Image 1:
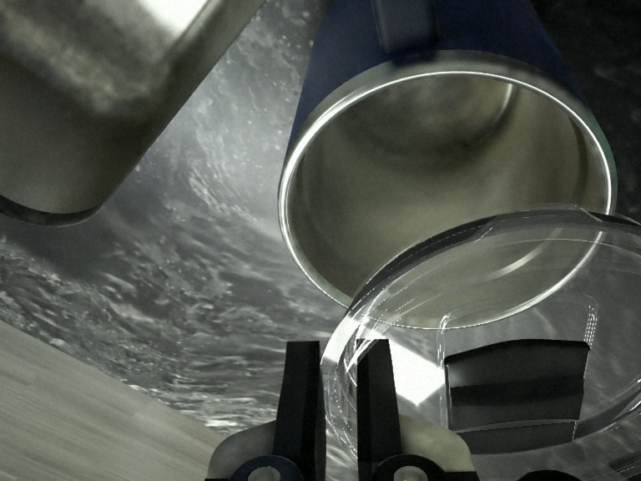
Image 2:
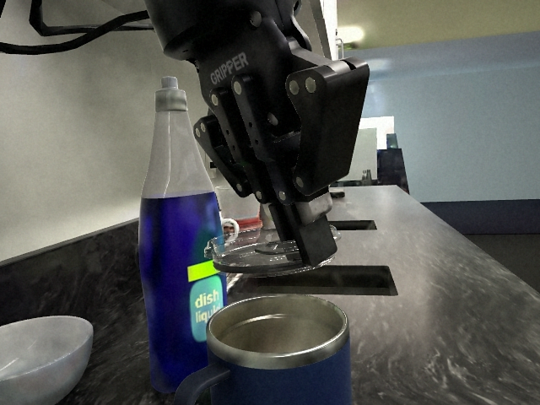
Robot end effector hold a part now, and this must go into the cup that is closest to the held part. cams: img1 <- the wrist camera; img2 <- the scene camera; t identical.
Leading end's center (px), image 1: (507, 339)
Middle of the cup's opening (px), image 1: (439, 222)
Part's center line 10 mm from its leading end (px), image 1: (518, 373)
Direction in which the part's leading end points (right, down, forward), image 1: [0.00, -0.63, 0.77]
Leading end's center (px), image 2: (274, 261)
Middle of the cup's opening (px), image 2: (277, 318)
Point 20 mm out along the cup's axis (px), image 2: (275, 288)
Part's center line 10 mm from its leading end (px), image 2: (273, 246)
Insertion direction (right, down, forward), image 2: [0.06, 0.99, 0.12]
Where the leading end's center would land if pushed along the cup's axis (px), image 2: (277, 307)
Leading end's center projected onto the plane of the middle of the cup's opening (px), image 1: (489, 250)
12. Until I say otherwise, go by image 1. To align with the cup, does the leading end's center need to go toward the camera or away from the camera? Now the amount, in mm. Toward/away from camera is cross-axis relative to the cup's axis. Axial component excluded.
12.7 mm toward
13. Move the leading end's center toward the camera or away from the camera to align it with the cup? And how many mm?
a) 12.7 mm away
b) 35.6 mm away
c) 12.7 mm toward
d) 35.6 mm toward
c
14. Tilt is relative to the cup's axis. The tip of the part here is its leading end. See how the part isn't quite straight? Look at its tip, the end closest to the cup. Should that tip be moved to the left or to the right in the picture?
Right
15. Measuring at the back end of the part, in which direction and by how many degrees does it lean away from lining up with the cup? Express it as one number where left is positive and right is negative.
-5°
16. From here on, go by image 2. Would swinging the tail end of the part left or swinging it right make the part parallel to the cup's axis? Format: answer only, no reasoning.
Right
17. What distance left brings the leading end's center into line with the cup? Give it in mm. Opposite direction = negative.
0.7
